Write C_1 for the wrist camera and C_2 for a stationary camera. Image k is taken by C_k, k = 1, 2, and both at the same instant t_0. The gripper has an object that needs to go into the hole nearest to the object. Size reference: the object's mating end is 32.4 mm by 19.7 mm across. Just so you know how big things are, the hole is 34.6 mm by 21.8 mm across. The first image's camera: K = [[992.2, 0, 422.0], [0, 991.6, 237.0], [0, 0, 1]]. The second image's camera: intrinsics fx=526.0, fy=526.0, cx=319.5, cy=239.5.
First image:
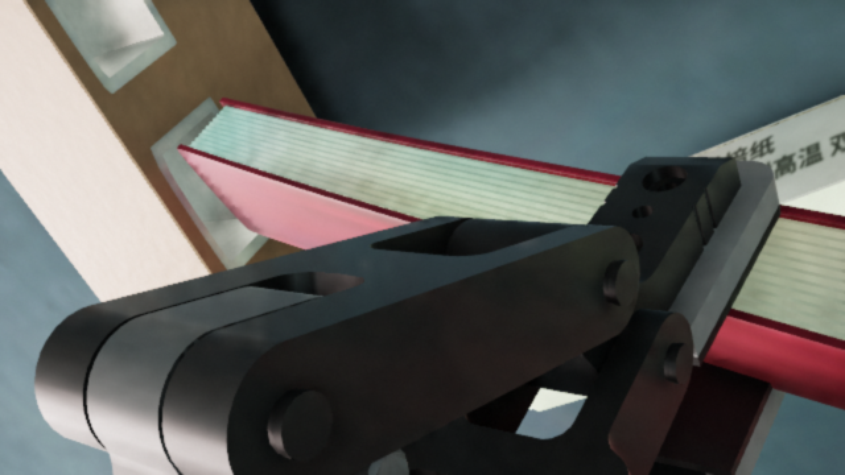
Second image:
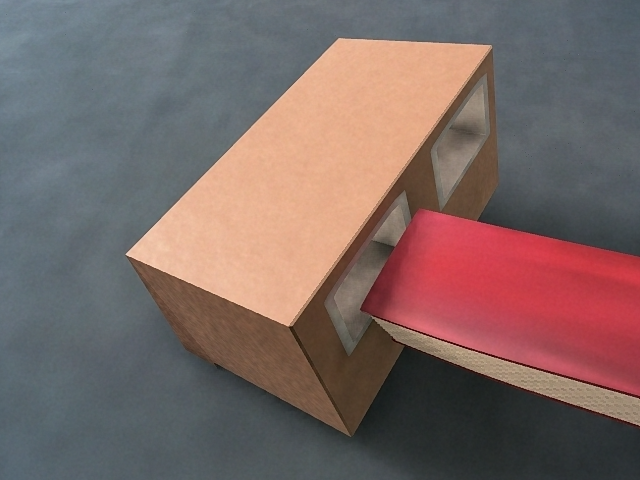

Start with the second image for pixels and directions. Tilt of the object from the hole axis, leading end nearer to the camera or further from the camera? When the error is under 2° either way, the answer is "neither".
further

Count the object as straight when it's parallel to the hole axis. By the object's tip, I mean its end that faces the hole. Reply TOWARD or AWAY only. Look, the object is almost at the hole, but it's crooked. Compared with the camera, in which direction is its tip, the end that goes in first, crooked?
AWAY

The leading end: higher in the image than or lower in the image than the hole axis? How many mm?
1.5 mm higher

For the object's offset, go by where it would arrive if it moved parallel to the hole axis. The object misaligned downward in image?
No

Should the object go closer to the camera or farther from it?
Closer

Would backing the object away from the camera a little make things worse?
Yes

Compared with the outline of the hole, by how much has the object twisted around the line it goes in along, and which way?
Anticlockwise, 12°.

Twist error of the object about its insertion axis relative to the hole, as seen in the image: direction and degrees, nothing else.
counterclockwise 12°

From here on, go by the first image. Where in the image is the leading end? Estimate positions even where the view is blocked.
(236, 166)

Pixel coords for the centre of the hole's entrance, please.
(221, 187)

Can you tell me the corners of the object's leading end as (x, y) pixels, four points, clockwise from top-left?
(222, 96), (292, 181), (249, 233), (174, 149)

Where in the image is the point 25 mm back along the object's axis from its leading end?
(291, 178)

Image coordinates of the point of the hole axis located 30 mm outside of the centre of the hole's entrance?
(297, 176)

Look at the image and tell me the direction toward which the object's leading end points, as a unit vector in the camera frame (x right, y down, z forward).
[-0.67, -0.17, 0.72]

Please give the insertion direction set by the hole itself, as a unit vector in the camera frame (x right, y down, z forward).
[-0.76, 0.06, 0.64]

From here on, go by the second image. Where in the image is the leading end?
(405, 275)

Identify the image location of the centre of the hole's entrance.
(376, 271)

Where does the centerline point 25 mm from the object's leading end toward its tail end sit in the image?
(487, 297)

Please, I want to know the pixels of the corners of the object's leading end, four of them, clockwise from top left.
(417, 206), (446, 245), (393, 342), (358, 308)

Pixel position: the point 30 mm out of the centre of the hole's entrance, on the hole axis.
(483, 306)

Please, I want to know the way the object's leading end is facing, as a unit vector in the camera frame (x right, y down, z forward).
[-0.65, -0.16, 0.74]

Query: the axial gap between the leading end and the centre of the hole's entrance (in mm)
6.4

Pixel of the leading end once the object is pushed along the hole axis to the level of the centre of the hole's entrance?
(385, 268)

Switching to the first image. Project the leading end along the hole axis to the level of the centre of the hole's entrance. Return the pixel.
(221, 168)
